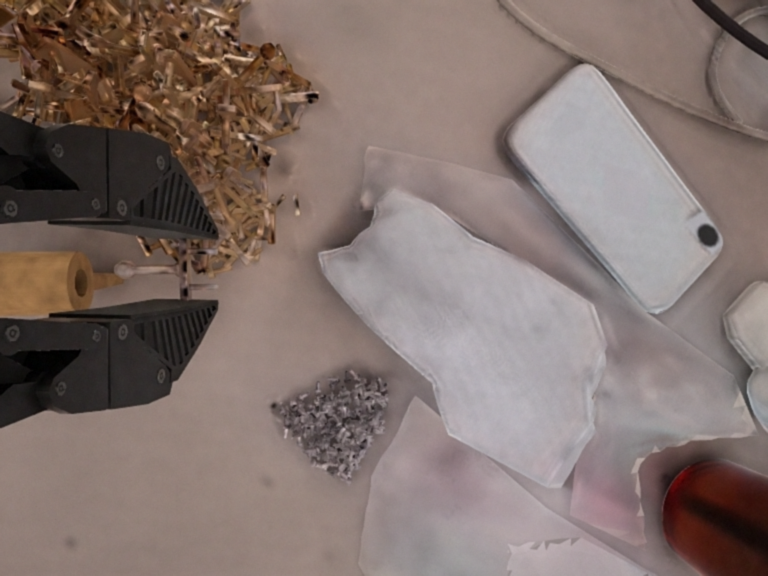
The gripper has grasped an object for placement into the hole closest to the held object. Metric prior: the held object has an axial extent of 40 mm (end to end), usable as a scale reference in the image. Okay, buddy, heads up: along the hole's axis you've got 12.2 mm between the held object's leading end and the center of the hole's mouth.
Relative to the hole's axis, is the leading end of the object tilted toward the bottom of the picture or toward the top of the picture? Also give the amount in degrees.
0°
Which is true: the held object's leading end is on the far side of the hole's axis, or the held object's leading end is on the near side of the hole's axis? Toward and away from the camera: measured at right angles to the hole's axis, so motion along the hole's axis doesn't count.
far side
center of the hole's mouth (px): (81, 283)
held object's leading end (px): (115, 269)
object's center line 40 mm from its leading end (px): (217, 269)
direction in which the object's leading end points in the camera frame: [-0.99, 0.02, -0.17]
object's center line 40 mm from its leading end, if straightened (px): (217, 268)
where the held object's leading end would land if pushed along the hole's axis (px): (83, 270)
